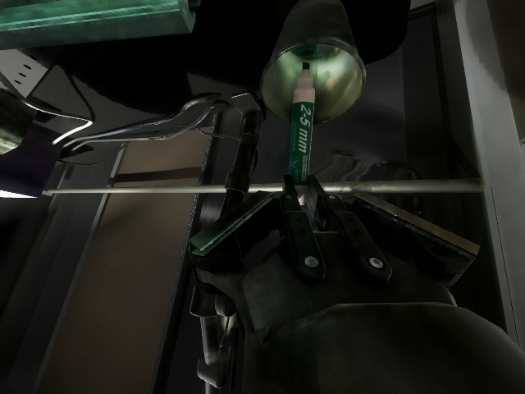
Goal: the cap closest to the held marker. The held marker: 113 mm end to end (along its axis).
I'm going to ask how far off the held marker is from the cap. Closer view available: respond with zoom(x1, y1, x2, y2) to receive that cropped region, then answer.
zoom(250, 10, 350, 110)
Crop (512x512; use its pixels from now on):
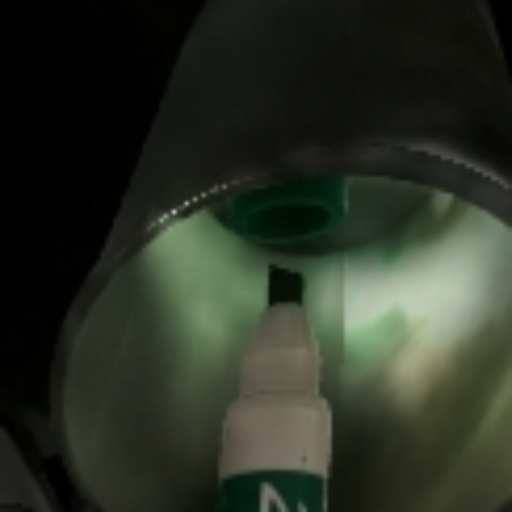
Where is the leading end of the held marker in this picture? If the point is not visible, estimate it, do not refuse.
(283, 265)
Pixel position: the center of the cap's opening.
(286, 221)
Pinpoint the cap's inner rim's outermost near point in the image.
(287, 203)
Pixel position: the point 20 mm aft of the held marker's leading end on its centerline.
(273, 410)
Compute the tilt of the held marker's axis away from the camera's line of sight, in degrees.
67.1
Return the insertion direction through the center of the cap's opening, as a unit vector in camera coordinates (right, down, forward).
[-0.01, -0.95, -0.31]
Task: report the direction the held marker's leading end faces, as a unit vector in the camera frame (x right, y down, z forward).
[0.03, -0.98, -0.21]
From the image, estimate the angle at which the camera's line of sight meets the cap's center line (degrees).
71.4
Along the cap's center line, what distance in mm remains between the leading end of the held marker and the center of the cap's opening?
4 mm
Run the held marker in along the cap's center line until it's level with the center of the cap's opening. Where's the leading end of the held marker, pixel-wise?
(285, 237)
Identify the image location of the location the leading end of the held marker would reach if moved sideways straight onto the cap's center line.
(285, 251)
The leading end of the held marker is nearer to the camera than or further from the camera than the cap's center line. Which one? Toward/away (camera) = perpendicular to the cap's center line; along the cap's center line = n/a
Further
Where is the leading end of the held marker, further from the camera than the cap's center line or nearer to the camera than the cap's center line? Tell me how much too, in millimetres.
6 mm further
